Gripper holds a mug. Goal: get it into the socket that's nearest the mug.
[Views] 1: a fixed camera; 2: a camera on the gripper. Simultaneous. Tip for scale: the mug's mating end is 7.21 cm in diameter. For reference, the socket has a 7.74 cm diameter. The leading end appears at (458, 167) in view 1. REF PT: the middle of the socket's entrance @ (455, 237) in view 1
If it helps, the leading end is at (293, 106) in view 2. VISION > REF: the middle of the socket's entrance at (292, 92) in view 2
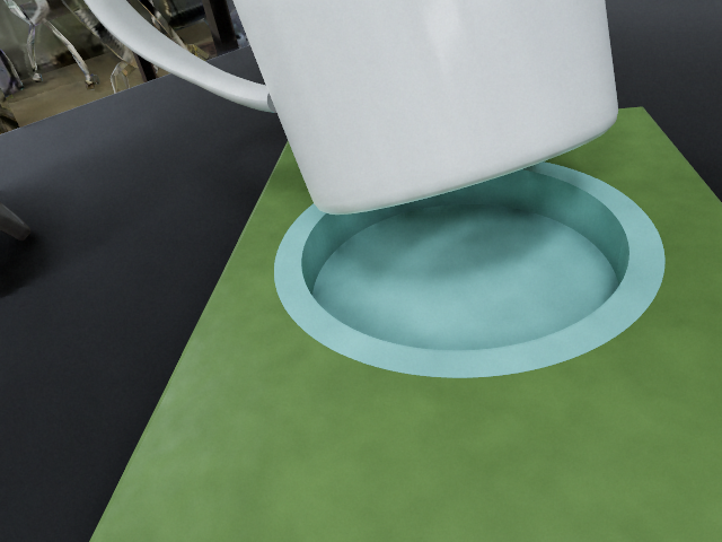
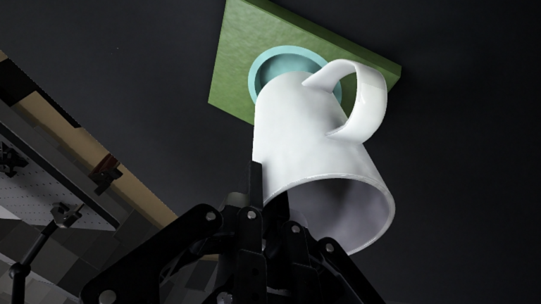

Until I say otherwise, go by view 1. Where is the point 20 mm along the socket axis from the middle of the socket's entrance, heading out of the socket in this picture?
(452, 164)

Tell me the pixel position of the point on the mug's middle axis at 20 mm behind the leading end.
(435, 83)

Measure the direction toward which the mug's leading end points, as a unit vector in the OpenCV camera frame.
[0.31, 0.92, 0.24]

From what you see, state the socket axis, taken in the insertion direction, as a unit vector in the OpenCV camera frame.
[0.14, 0.79, 0.60]

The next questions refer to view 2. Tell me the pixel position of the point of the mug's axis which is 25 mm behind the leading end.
(297, 122)

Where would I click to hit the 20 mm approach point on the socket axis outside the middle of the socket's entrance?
(286, 105)

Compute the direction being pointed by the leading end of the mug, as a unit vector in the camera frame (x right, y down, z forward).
[-0.07, -0.65, 0.76]

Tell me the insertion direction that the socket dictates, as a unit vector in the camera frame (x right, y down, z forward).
[0.34, -0.68, 0.65]

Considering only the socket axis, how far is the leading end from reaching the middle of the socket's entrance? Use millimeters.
15.5 mm

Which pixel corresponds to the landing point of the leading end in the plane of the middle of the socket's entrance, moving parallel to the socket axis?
(298, 96)

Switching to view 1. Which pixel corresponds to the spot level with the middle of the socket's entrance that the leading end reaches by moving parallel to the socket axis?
(460, 222)

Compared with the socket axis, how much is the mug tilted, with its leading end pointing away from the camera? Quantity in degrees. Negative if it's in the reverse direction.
-21

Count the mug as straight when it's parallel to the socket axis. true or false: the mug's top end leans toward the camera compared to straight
false

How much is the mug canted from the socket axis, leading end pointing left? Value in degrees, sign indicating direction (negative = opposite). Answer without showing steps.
-13

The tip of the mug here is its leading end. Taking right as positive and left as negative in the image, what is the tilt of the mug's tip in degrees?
13°

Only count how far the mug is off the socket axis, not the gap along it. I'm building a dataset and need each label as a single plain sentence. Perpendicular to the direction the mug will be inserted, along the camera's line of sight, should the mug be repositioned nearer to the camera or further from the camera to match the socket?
It should be repositioned nearer to the camera.

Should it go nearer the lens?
Yes

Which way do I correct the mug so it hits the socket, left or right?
left

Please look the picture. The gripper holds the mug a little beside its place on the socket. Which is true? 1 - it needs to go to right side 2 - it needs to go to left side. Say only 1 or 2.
2
